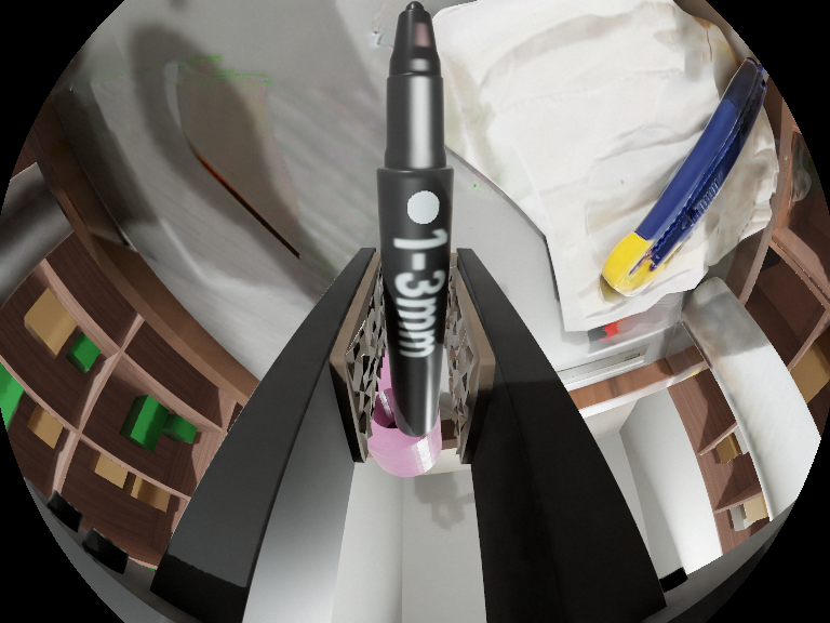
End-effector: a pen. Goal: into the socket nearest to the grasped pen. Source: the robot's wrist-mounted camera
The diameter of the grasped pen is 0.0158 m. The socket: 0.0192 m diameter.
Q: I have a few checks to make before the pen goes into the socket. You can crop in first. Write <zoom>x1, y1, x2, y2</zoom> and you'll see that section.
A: <zoom>330, 290, 550, 510</zoom>
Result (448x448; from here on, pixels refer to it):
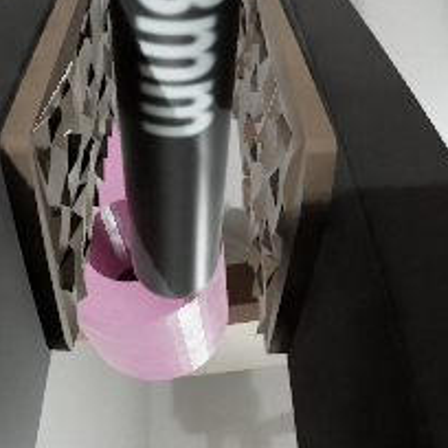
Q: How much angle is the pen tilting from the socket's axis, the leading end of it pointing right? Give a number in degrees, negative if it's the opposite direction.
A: -7.3
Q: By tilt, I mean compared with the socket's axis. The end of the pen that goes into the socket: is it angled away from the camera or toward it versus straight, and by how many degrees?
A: Toward the camera, 4.8°
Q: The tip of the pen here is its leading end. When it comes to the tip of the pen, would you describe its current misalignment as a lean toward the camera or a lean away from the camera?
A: Toward
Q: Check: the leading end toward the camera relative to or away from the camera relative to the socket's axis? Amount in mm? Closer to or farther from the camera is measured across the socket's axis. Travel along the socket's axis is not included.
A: 10 mm toward
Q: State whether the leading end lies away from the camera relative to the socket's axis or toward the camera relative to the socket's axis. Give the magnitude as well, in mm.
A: 10 mm toward
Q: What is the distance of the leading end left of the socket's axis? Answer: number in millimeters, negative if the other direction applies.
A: -7
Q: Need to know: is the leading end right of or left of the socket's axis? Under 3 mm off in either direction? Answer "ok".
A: right
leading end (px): [175, 266]
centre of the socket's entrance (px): [130, 238]
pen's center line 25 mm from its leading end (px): [175, 181]
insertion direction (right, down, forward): [0.10, 0.73, 0.68]
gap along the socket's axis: 2 mm
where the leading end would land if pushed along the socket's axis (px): [176, 271]
